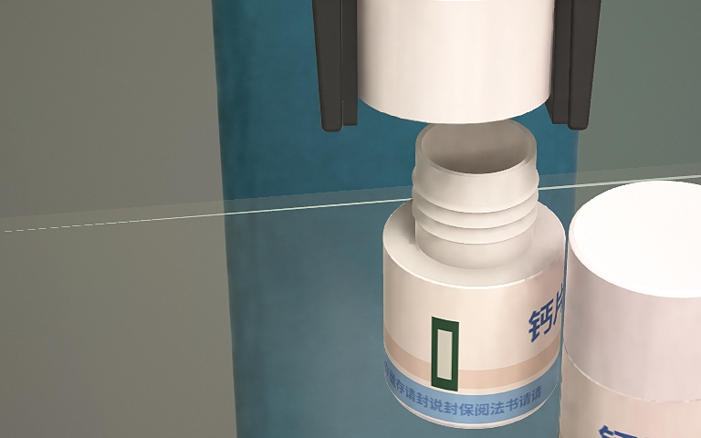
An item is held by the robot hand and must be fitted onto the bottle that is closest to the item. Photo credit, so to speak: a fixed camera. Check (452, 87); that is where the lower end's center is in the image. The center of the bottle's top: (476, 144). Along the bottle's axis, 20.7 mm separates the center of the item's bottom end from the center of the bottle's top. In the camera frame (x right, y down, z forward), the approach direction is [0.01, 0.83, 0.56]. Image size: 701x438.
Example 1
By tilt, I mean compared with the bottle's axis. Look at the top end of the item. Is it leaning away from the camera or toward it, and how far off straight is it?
Away from the camera, 9 degrees
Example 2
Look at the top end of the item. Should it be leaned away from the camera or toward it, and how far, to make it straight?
Toward the camera, 9 degrees
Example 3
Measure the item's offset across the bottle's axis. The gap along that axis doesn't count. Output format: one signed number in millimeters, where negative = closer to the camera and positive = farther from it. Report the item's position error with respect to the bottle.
-11.4
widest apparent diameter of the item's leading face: 197 px
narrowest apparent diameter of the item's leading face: 71 px
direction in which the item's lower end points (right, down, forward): [0.00, 0.91, 0.42]
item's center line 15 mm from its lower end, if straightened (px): (453, 23)
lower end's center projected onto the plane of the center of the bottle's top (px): (451, 172)
